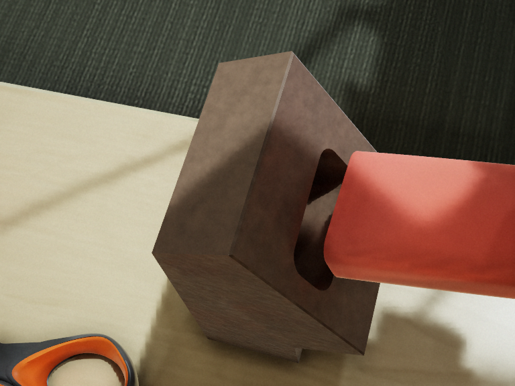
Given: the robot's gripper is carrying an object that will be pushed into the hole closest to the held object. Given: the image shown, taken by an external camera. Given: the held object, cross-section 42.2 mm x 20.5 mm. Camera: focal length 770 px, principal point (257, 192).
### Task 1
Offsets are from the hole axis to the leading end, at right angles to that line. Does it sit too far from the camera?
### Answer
No.
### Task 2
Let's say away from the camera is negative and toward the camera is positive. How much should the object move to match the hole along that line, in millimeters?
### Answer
-4.6 mm
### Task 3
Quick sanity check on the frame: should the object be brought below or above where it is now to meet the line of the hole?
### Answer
Below
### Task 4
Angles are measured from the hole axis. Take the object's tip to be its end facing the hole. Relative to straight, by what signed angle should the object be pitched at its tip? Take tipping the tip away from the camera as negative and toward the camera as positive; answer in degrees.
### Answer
-10°
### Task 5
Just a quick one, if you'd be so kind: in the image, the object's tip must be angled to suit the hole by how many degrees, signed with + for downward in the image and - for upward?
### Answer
+6°
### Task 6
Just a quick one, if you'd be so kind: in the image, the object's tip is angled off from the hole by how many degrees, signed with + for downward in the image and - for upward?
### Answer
-6°
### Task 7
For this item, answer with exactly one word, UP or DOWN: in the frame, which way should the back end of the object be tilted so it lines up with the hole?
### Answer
UP
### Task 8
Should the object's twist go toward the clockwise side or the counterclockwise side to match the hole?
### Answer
counterclockwise
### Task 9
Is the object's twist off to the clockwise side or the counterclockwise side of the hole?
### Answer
clockwise
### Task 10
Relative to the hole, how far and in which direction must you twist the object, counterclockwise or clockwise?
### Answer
Twist it 4° counterclockwise.
